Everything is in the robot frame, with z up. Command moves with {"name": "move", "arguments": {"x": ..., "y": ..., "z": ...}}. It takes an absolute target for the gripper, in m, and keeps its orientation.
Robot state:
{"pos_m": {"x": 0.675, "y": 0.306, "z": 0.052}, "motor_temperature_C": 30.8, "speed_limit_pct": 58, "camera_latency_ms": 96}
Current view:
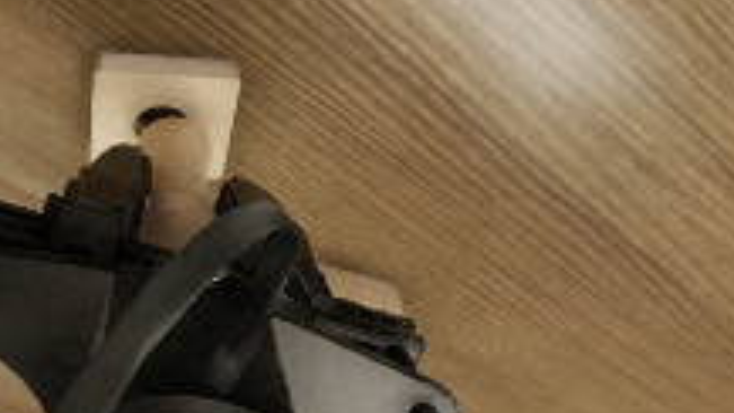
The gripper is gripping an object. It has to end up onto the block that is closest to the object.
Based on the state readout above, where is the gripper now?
{"x": 0.675, "y": 0.306, "z": 0.052}

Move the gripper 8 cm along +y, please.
{"name": "move", "arguments": {"x": 0.675, "y": 0.386, "z": 0.052}}
